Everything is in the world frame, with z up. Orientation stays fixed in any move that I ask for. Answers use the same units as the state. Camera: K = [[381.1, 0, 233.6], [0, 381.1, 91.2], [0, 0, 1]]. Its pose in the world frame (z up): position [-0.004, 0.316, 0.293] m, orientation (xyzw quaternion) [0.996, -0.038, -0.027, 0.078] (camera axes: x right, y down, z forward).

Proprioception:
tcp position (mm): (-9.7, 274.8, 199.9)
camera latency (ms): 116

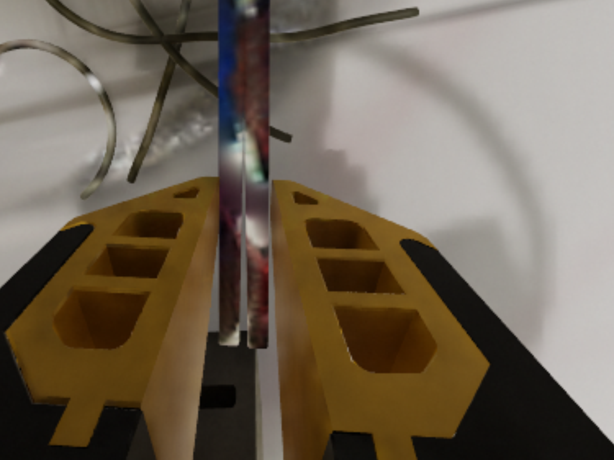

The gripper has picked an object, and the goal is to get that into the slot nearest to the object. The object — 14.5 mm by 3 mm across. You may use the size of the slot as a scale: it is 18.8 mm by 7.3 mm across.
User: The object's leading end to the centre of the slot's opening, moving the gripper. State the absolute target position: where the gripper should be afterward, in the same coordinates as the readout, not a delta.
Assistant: (-22.4, 259.3, 202.0)

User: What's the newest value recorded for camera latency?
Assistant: 116 ms
